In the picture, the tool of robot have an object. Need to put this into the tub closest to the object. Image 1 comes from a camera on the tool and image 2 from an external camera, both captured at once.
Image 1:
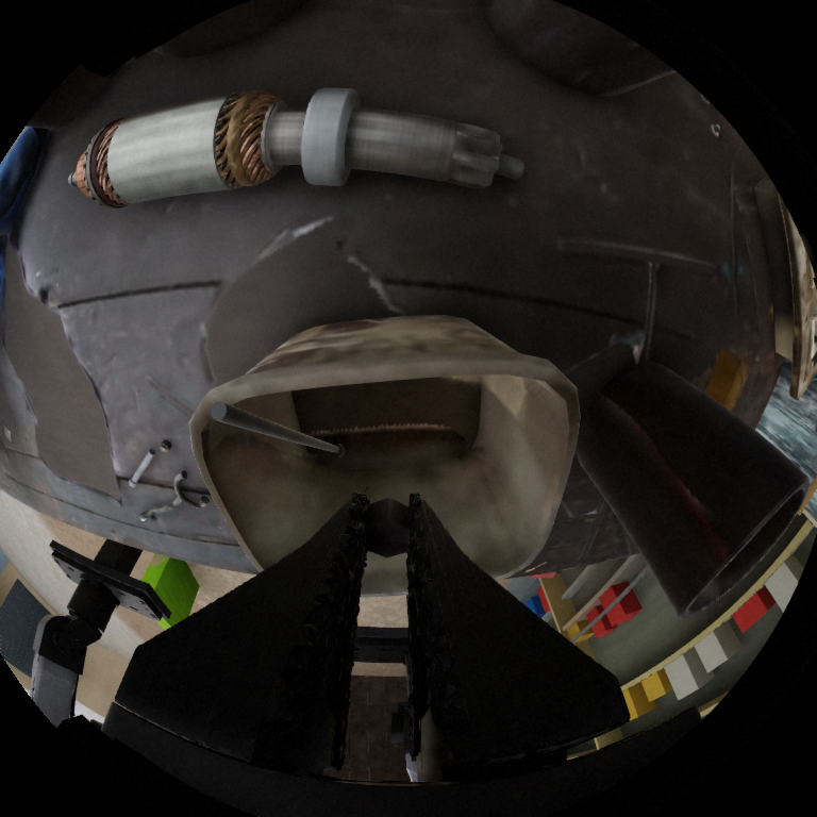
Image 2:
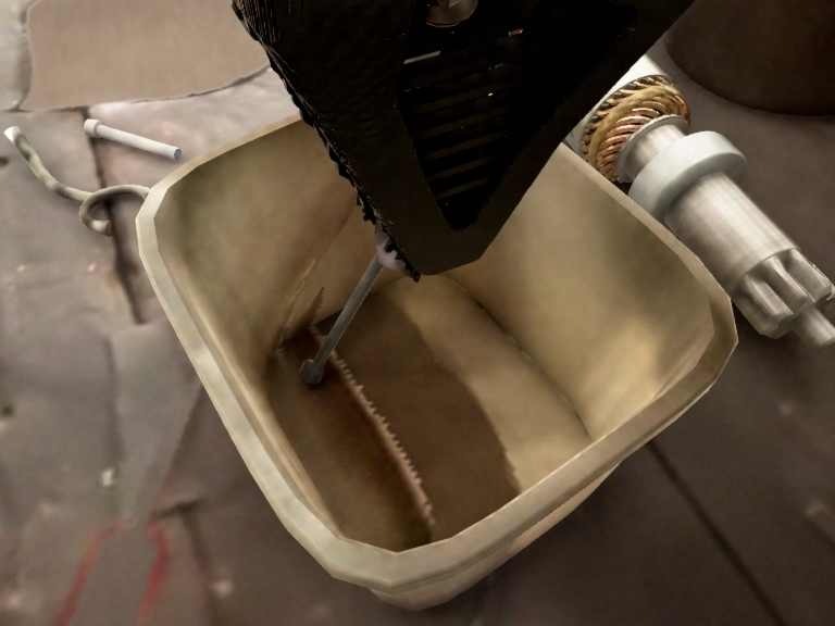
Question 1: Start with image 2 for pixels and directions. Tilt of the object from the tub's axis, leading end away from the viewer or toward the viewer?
toward
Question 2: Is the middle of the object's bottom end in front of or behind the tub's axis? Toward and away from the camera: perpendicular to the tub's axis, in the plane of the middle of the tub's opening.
behind
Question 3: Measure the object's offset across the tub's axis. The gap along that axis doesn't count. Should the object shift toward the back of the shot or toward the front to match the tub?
Toward the front
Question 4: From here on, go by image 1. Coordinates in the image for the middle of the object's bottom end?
(388,518)
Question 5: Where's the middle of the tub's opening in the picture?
(391,518)
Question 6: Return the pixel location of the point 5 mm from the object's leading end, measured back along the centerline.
(387,529)
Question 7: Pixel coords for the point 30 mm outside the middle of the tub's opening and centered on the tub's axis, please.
(394,601)
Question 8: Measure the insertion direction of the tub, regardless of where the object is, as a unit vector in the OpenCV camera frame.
[-0.07, -0.48, 0.88]
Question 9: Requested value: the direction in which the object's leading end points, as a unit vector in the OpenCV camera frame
[0.00, -0.46, 0.89]
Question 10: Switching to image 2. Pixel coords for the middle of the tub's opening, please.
(413,255)
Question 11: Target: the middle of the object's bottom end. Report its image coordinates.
(415,248)
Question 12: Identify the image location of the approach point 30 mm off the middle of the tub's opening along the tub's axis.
(407,148)
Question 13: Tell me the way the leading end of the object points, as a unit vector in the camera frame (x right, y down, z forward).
[0.04, 0.62, 0.78]
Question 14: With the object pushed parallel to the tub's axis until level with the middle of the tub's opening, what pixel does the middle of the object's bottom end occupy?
(415,250)
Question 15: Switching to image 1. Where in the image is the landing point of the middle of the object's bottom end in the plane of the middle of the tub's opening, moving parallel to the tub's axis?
(388,516)
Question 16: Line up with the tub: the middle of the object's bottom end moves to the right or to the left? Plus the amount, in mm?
1 mm right
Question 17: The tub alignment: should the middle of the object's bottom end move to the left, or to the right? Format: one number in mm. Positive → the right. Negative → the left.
1
